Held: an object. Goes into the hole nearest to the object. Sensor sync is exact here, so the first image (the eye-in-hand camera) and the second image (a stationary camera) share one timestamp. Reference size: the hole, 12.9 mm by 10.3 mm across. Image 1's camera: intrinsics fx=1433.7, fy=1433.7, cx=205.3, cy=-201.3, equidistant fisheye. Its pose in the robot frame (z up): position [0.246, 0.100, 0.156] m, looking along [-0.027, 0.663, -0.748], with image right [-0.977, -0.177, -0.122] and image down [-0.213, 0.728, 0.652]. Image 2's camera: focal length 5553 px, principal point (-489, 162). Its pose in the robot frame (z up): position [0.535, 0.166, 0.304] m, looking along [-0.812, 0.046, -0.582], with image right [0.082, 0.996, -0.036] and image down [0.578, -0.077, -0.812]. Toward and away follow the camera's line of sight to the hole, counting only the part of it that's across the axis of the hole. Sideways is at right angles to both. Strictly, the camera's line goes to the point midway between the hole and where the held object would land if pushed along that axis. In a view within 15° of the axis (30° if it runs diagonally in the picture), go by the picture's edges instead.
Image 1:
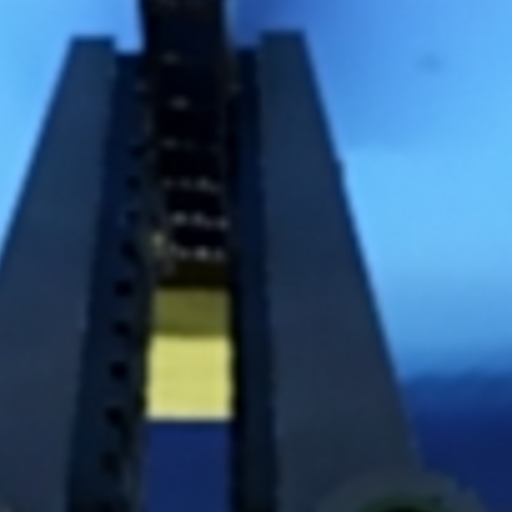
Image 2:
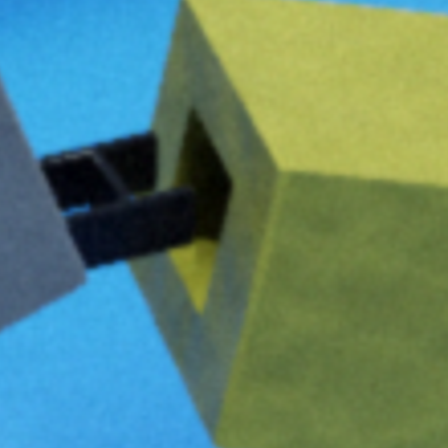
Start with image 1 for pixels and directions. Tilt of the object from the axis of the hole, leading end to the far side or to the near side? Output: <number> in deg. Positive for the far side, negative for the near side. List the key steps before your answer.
Leading end at (202, 259)
30 mm back along its center line: (190, 74)
If it were straight, that would be at (254, 157)
The difference has a component of 52.7 px to the far side
At about 10.66 px/mm, that's 52.7 / 10.66 = 4.9 mm
Its back end leans asin(4.9 / 30) = 9° that way, so its leading end points to the near side
Answer: -9
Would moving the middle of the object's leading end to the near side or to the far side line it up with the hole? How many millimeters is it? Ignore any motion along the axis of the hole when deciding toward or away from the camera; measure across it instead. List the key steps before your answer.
Image 1: leading end at (202, 259), hole at (215, 246)
Image 2: leading end at (173, 187), hole at (196, 209)
Let g be the gap along the axis, d the offset away from image 1's camera, and s the offset to the right in image 1
s ≈ -0.5 mm
In image 1 it looks -1.8 mm out along the axis: 0.33 g + 0.94 d = -1.8
In image 2 it looks 1.7 mm out along the axis: 0.96 g + 0.22 d + 0.18 s = 1.7
Solving: g = 2.5 mm, d = -2.8 mm
Answer: far side, 2.8 mm
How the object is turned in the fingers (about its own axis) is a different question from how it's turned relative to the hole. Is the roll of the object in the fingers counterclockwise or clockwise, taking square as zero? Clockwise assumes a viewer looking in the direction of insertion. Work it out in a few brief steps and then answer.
Across its leading end, its midline runs from (167, 255) to (238, 263)
Square in the fingers, that would run from (166, 260) to (239, 259)
So it's rolled about 9° clockwise
Answer: clockwise
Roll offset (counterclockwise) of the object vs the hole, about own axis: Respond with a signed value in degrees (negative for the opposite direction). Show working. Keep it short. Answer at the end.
Across its leading end, its midline runs from (167, 255) to (238, 263)
Matched to the hole, that would run from (166, 261) to (239, 258)
So it's rolled about 11° clockwise
Answer: -11
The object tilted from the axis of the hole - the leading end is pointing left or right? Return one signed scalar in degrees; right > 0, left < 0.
+16
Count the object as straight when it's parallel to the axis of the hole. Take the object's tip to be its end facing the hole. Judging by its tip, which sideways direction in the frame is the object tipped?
Right
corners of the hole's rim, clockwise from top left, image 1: (154, 198), (274, 202), (277, 294), (154, 291)
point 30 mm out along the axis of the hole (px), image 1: (268, 144)
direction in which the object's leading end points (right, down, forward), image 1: [0.03, 0.77, 0.63]
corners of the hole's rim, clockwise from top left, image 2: (191, 102), (233, 182), (201, 318), (160, 234)
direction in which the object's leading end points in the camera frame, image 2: [0.95, -0.22, 0.20]
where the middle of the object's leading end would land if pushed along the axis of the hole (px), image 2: (209, 190)
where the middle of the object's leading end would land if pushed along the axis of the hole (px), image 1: (199, 266)
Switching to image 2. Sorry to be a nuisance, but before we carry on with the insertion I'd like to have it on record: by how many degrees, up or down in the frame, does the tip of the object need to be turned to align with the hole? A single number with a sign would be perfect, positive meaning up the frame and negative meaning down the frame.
-18°
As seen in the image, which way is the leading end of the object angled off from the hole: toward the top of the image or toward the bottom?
top
